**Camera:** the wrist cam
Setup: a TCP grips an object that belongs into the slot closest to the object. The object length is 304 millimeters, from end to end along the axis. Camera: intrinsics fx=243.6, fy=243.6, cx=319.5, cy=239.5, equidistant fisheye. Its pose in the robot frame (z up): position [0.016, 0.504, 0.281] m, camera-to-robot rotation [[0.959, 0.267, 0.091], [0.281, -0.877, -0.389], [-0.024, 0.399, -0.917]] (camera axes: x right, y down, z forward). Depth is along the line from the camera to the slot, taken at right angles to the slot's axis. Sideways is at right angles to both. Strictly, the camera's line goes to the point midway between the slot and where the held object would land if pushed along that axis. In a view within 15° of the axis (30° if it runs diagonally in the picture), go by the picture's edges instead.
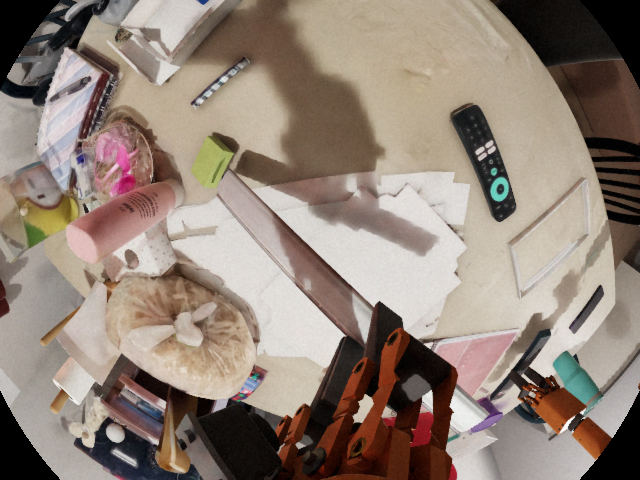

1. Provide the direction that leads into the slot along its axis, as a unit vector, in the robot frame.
[-0.82, 0.25, -0.52]
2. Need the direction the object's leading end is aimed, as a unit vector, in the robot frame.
[-0.80, 0.24, -0.55]
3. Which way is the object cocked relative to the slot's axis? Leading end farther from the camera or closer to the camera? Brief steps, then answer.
If it were straight, the object would be seen about 46° from end-on
It's seen about 45° from end-on
Its rear end leans 46 - 45 = 1° closer to the camera, so its leading end points farther from the camera
Final answer: Farther
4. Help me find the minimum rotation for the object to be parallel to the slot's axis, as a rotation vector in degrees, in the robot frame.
[1, 2, 0]
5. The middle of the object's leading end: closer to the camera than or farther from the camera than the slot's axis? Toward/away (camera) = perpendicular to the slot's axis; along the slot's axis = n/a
Closer
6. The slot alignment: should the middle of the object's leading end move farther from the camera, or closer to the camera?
Farther
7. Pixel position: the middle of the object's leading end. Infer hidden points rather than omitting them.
[222, 182]
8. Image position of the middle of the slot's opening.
[217, 169]
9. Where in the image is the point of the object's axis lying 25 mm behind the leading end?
[234, 195]
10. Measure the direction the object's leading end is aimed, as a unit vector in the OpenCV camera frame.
[-0.69, -0.64, 0.33]
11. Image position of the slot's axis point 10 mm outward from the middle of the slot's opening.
[222, 174]
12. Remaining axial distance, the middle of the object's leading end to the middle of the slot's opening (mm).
29.1 mm
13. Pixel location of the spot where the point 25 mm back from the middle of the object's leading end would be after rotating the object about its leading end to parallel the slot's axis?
[235, 196]
